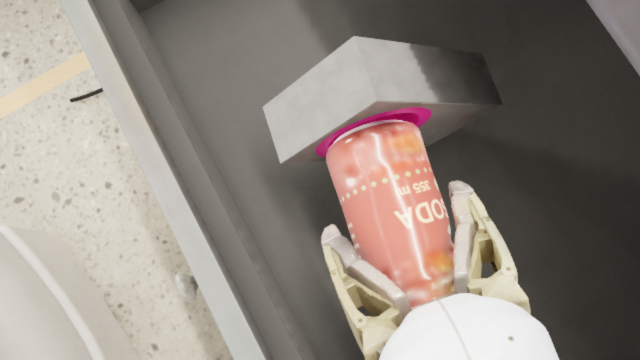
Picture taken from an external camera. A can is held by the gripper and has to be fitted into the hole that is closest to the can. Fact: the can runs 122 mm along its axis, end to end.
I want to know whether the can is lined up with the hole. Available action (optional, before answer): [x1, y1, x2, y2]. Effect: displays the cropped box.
[260, 70, 550, 360]
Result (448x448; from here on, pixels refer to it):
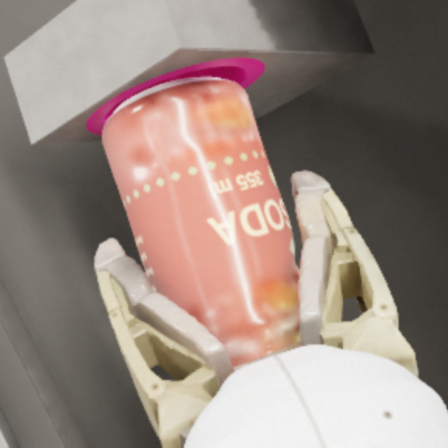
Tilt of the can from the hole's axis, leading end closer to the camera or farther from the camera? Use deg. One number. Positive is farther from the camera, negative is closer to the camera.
0
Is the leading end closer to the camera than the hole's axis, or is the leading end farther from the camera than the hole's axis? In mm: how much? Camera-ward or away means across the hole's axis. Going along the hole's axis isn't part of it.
Unclear from this view: probably between 12.0 mm closer and 0.0 mm. I'd look again from closer, or from another side.
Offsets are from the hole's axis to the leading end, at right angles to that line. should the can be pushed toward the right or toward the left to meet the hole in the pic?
toward the right
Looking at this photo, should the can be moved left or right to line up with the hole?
It should be moved right.
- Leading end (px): x=167, y=97
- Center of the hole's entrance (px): x=175, y=98
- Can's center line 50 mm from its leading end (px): x=204, y=204
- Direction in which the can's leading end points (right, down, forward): [-0.30, -0.93, 0.22]
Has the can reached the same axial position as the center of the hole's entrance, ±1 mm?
Yes
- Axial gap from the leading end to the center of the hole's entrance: 0.1 mm
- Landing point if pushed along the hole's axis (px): x=167, y=97
